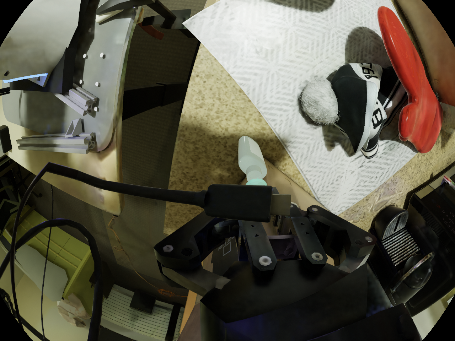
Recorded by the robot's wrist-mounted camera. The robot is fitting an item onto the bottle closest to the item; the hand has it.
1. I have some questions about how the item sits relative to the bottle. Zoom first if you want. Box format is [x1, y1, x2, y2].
[210, 130, 310, 230]
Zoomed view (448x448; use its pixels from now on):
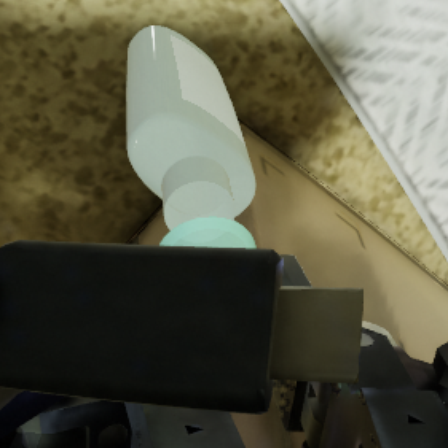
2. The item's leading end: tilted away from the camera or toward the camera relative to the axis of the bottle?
toward
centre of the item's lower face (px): [206, 253]
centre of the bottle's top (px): [199, 212]
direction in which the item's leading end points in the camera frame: [0.01, -0.61, 0.80]
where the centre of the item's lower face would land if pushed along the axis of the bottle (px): [200, 213]
